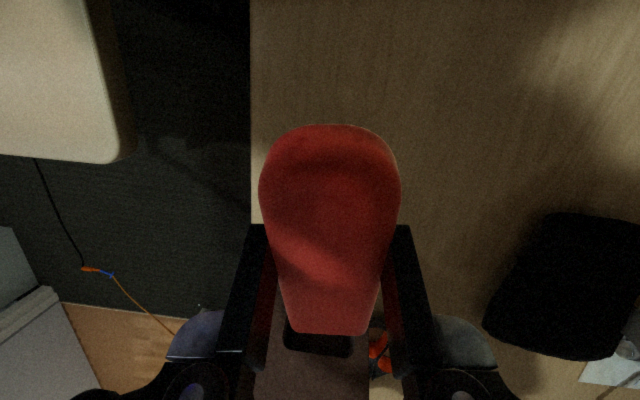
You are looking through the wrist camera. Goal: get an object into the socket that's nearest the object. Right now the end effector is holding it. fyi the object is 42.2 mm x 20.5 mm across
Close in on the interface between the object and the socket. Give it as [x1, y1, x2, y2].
[260, 70, 560, 370]
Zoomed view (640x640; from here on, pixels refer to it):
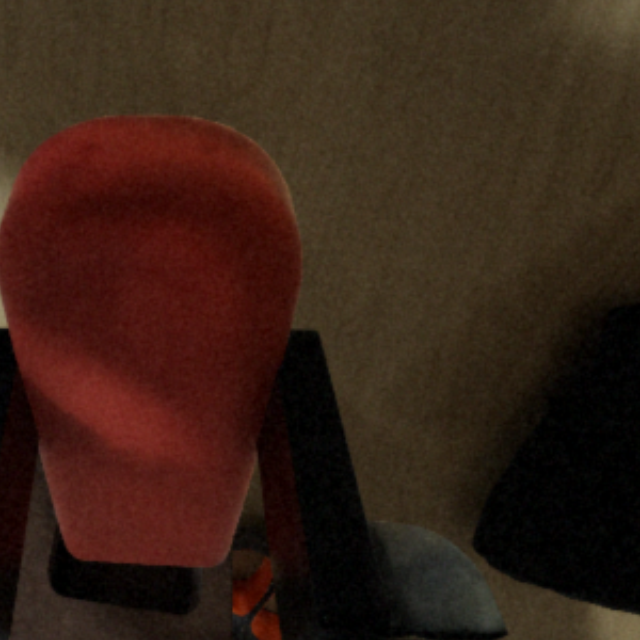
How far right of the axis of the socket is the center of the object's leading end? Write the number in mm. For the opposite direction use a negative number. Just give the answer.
2.8
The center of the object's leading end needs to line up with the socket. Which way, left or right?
Left
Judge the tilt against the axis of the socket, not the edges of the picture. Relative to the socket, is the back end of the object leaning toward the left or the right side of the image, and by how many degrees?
Toward the left side, 5 degrees
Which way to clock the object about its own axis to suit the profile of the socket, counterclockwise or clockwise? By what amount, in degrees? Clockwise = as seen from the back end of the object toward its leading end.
4° clockwise
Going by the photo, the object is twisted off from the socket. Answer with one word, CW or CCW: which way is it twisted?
CCW
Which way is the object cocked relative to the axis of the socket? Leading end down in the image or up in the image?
Down
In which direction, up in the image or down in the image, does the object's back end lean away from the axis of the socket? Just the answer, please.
Up
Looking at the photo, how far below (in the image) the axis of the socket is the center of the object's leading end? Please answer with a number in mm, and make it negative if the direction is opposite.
-2.4
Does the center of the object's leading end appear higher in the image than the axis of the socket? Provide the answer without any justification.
Yes
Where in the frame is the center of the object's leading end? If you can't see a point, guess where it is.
(146, 521)
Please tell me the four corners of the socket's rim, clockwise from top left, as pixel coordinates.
(60, 503), (204, 524), (201, 618), (42, 594)
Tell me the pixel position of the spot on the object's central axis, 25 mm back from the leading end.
(146, 483)
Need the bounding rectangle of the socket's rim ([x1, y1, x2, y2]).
[42, 503, 204, 618]
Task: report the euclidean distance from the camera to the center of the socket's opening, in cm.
18.5 cm
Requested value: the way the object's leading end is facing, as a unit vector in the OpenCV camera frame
[0.02, 0.69, 0.72]
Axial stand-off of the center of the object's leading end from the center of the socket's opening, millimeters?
Unclear from nearly end-on: roughly 21 to 41 mm. A side view would settle it.
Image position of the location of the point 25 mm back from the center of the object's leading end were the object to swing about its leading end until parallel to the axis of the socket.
(157, 494)
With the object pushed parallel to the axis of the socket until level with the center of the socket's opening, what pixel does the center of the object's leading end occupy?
(136, 549)
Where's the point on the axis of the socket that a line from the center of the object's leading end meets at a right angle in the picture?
(135, 531)
